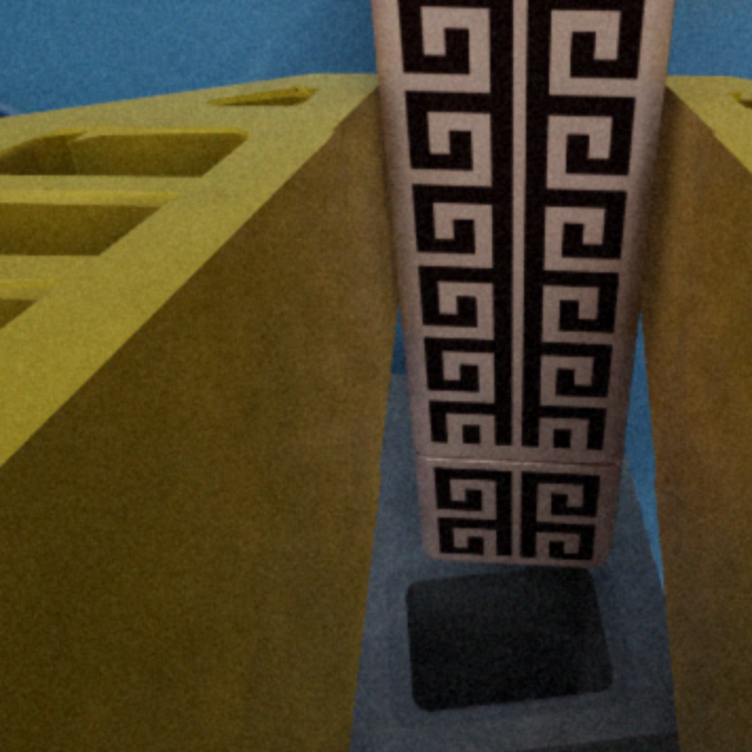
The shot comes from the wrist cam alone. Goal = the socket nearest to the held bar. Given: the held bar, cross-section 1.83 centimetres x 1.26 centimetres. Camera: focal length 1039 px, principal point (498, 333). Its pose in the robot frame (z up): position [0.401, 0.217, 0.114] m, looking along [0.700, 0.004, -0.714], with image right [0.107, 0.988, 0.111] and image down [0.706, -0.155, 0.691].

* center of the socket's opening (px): (506, 633)
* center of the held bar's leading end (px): (517, 519)
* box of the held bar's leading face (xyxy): [422, 467, 605, 576]
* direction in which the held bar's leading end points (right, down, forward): [0.01, 0.73, 0.68]
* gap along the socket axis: 18 mm
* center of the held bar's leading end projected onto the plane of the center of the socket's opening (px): (513, 615)
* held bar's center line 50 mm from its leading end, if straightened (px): (531, 79)
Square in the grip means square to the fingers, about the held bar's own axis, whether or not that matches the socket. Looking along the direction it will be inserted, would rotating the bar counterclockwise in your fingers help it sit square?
Yes
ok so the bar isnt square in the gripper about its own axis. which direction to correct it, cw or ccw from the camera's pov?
ccw
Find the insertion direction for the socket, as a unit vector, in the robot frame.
[0.99, -0.11, 0.00]
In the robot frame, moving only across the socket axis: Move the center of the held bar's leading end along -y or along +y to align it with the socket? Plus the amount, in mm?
-y, 1 mm
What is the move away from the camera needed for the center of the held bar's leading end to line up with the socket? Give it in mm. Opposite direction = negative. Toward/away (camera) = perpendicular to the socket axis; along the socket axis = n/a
-2
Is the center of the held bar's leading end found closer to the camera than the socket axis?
no
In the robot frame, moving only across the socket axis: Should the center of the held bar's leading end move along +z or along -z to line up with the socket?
+z
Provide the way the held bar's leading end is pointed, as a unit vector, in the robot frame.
[0.99, -0.10, 0.02]
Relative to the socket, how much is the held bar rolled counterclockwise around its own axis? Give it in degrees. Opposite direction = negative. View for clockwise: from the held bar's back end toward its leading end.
-10.8
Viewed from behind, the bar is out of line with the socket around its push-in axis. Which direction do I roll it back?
Counterclockwise
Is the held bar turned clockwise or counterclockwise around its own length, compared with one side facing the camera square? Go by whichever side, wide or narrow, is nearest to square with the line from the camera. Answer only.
clockwise
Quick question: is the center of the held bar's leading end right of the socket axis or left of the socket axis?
right
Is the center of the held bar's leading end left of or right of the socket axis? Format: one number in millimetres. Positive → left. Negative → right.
-1
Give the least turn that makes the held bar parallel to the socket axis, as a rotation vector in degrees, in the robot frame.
[0, 1, -1]
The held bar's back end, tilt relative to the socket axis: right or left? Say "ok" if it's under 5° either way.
ok
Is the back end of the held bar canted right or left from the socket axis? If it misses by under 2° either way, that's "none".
none
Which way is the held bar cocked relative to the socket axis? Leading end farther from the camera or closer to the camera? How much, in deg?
closer, 1.0°
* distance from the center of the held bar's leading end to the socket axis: 2 mm
